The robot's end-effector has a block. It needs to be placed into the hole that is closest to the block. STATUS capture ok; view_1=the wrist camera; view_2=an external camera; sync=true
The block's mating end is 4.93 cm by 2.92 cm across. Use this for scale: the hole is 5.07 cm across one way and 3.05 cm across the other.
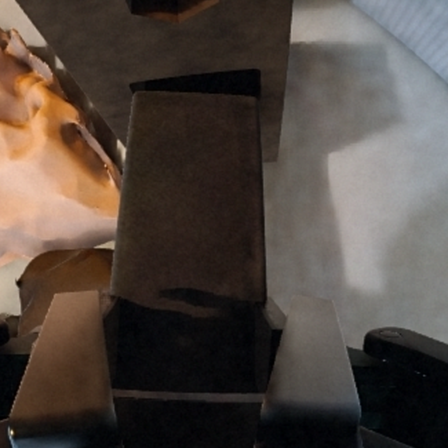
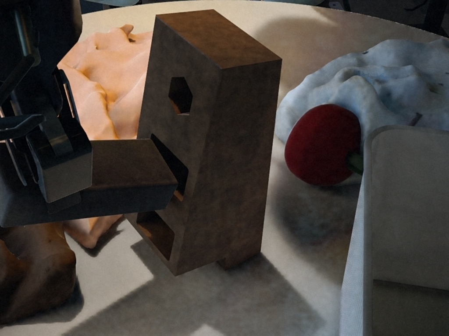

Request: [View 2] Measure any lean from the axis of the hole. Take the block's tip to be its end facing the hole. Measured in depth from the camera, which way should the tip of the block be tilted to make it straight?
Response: Toward the camera
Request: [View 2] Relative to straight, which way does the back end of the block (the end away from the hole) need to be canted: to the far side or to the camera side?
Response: Far side
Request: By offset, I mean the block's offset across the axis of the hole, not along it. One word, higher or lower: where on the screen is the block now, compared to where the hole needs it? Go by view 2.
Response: lower
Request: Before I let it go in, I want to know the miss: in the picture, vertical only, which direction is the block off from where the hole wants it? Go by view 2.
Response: Down
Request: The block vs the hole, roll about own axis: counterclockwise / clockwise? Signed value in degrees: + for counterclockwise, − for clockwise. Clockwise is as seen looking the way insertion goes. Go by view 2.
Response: -10
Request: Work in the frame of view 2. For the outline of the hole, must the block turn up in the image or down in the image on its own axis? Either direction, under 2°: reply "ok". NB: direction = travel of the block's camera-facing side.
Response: Up
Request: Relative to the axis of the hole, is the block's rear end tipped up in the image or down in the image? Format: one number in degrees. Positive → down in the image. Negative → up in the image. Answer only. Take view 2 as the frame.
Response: -9
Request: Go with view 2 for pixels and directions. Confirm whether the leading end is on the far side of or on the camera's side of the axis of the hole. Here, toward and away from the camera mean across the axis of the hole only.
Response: Far side
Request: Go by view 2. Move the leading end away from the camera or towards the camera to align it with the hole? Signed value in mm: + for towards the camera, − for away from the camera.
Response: +7
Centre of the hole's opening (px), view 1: x=198, y=94
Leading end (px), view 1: x=195, y=112
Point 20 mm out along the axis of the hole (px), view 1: x=201, y=138
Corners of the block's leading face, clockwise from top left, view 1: x=133, y=88, x=258, y=93, x=248, y=134, x=139, y=129
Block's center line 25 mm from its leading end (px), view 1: x=193, y=163
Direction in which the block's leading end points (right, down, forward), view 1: [0.05, -0.93, 0.36]
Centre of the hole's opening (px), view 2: x=166, y=166
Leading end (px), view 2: x=158, y=173
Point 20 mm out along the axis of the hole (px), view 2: x=143, y=172
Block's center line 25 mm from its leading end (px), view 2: x=130, y=175
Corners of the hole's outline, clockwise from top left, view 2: x=151, y=131, x=189, y=169, x=182, y=202, x=146, y=164
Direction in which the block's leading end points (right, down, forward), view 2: [0.77, -0.05, 0.64]
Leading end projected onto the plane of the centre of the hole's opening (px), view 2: x=163, y=172
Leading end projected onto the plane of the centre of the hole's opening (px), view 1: x=194, y=103
